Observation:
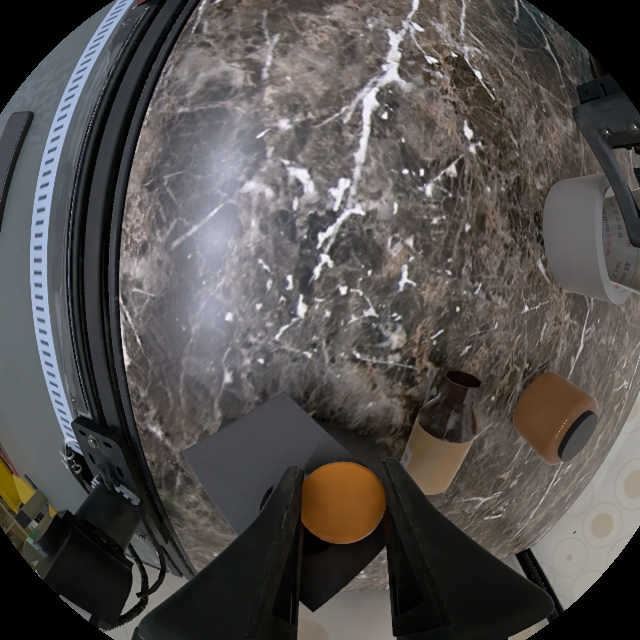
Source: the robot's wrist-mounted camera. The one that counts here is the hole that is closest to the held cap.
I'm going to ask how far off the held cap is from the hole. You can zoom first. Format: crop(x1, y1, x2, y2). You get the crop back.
crop(180, 370, 450, 640)
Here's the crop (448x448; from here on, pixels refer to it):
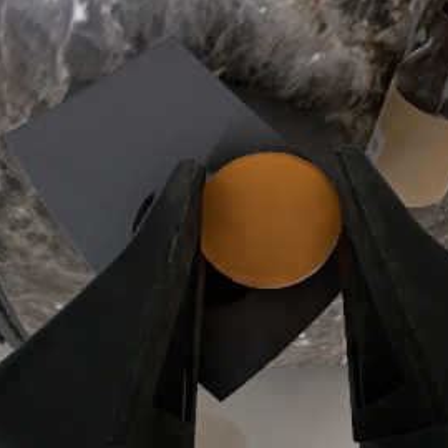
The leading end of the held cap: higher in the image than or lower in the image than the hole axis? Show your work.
Leading end at (269, 226), hole at (206, 237)
Gap along the axis ≈ 3.6 mm
Pushed straight in, it lands at (267, 229)
Its miss has a component of 8.9 px toward the top of the picture
Scale that way ≈ 3.61 px/mm
Offset = 8.9 / 3.61 = 2.5 mm
So: higher
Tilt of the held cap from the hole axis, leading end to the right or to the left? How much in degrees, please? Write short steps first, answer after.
Leading end at (269, 226)
10 mm back along its center line: (268, 218)
If it were straight, that would be at (277, 218)
The difference has a component of 8.9 px to the left
At about 4.37 px/mm, that's 8.9 / 4.37 = 2.0 mm
Its rear end leans asin(2.0 / 10) = 12° that way, so its leading end points to the right
So: right, 12 degrees
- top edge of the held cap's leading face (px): (267, 168)
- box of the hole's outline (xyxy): [131, 172, 280, 306]
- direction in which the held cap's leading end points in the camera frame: [0.11, 0.79, 0.61]
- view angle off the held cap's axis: 12 degrees
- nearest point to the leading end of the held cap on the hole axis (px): (207, 235)
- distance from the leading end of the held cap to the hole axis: 15.4 mm
